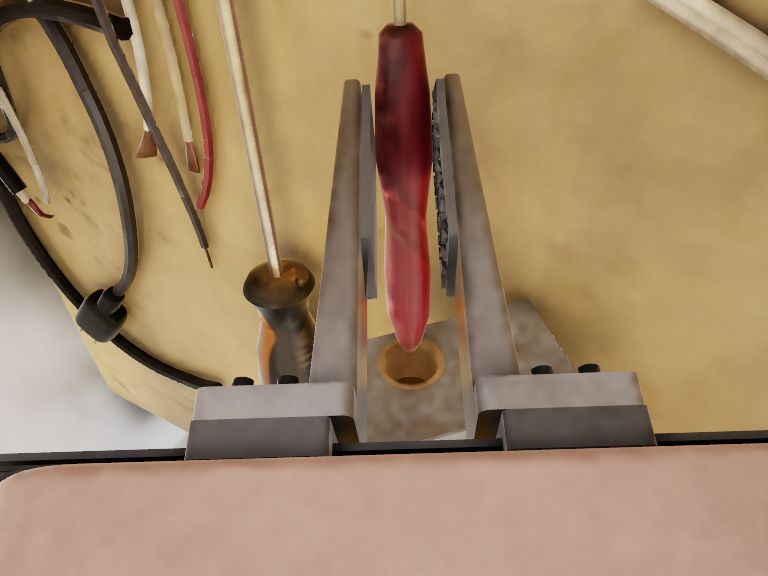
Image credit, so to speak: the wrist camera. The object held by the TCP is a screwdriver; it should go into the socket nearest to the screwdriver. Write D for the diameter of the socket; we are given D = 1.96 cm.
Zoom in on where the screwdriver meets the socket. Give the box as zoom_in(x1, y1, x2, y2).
zoom_in(290, 200, 510, 420)
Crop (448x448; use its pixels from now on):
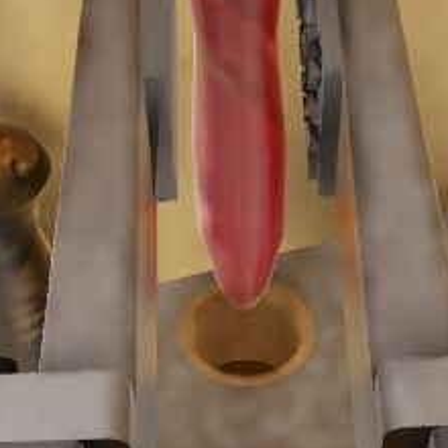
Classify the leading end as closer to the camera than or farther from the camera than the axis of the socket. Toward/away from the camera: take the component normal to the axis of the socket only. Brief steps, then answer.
Leading end at [244, 302], socket at [245, 329]
Gap along the axis ≈ 4.7 mm
Pushed straight in, it lands at [244, 320]
Its miss has a component of 10.0 px farther from the camera
Scale that way ≈ 4.54 px/mm
Offset = 10.0 / 4.54 = 2.2 mm
Answer: Farther
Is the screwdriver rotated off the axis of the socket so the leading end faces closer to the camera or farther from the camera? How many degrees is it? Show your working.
Leading end at [244, 302]
50 mm back along its center line: [235, 58]
If it were straight, that would be at [242, 72]
The difference has a component of 14.1 px farther from the camera
At about 4.41 px/mm, that's 14.1 / 4.41 = 3.2 mm
Its rear end leans asin(3.2 / 50) = 4° that way, so its leading end points closer to the camera
Answer: Closer, 4°
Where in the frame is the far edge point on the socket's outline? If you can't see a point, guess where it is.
[245, 286]
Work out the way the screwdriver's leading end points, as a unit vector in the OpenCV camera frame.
[0.05, 0.76, 0.65]
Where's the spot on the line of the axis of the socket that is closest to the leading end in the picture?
[245, 312]
